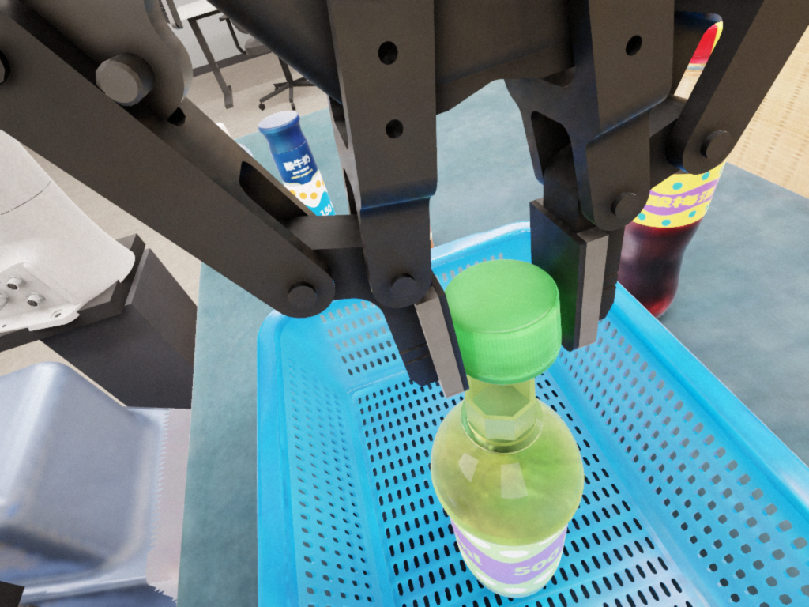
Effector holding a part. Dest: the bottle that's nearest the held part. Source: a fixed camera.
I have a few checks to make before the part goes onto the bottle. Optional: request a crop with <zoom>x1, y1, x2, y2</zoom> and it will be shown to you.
<zoom>400, 250, 650, 500</zoom>
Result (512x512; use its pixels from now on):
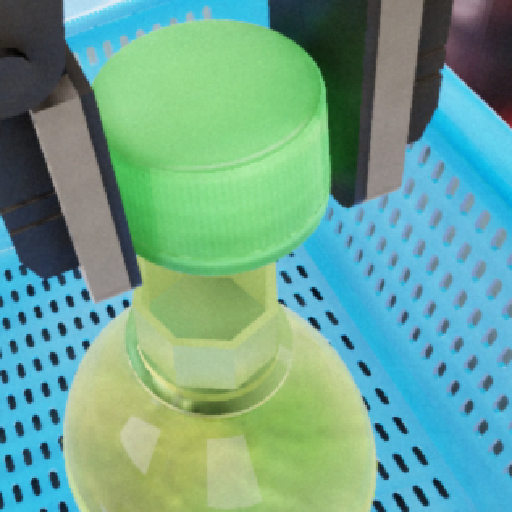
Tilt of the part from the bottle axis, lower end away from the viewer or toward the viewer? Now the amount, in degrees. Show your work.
If it were straight, the part would be seen about 38° from end-on
It's seen about 42° from end-on
Its tail end leans 42 - 38 = 4° away from the viewer, so its lower end points toward the viewer
=> Toward, 4 deg
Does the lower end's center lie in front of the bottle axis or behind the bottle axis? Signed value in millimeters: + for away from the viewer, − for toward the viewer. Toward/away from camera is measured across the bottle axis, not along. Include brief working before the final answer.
Lower end at (211, 185), bottle at (204, 283)
Gap along the axis ≈ 32.1 mm
Pushed straight on, it lands at (216, 305)
Its miss has a component of 22.3 px toward the viewer
Scale that way ≈ 5.26 px/mm
Offset = 22.3 / 5.26 = 4.2 mm
=> -4.2
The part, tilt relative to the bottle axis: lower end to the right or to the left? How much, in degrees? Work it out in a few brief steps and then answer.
Lower end at (211, 185)
10 mm back along its center line: (205, 134)
If it were straight, that would be at (209, 137)
The difference has a component of 3.5 px to the left
At about 7.9 px/mm, that's 3.5 / 7.9 = 0.4 mm
Its tail end leans asin(0.4 / 10) = 2° that way, so its lower end points to the right
=> Right, 2 deg
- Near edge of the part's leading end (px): (216, 277)
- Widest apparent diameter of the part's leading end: 228 px
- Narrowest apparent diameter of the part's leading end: 168 px
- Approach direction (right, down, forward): [0.19, 0.68, 0.70]
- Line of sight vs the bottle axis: 32 deg
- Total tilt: 4 deg
